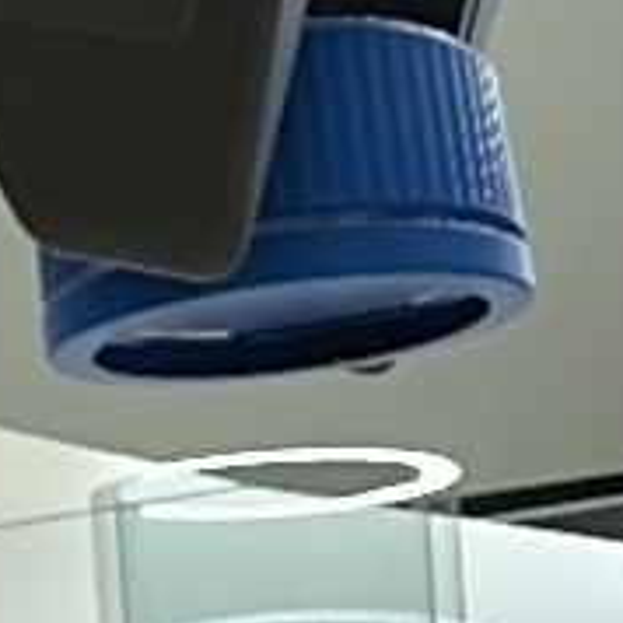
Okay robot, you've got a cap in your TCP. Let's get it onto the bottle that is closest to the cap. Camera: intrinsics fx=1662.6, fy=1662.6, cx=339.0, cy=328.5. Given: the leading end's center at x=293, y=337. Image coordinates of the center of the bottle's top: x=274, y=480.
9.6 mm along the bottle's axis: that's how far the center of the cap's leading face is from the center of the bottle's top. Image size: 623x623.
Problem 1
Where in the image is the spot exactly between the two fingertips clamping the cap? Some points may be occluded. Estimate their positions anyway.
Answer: x=221, y=312
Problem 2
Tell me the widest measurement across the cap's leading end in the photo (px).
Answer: 496 px
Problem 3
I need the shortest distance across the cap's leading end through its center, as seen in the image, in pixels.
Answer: 96 px
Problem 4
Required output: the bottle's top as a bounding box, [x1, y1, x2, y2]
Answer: [89, 452, 457, 514]
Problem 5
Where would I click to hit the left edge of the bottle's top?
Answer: x=89, y=492
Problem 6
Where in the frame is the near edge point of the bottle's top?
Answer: x=274, y=512
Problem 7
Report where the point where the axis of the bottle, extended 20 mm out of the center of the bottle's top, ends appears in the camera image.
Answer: x=254, y=172
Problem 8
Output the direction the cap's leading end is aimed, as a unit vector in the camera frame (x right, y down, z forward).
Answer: [0.14, 0.97, -0.19]
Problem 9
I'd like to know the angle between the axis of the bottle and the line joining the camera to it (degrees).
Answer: 81°
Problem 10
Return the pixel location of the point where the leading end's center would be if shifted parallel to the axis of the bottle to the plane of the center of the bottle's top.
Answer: x=303, y=491
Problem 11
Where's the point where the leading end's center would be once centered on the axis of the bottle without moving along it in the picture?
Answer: x=264, y=333
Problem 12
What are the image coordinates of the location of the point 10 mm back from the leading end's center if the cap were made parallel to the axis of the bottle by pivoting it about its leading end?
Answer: x=282, y=174
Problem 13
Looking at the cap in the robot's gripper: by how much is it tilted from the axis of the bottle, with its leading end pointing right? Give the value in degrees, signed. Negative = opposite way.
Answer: 4
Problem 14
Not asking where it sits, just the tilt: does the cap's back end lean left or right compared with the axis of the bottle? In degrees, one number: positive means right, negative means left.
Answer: -4
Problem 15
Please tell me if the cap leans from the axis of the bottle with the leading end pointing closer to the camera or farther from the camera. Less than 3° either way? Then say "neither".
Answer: Closer
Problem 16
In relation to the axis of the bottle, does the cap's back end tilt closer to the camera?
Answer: No
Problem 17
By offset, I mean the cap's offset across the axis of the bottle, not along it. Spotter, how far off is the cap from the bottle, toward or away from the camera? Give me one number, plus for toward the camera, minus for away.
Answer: +5 mm
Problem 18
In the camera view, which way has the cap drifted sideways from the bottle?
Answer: To the right
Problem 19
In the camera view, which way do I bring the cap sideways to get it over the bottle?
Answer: To the left
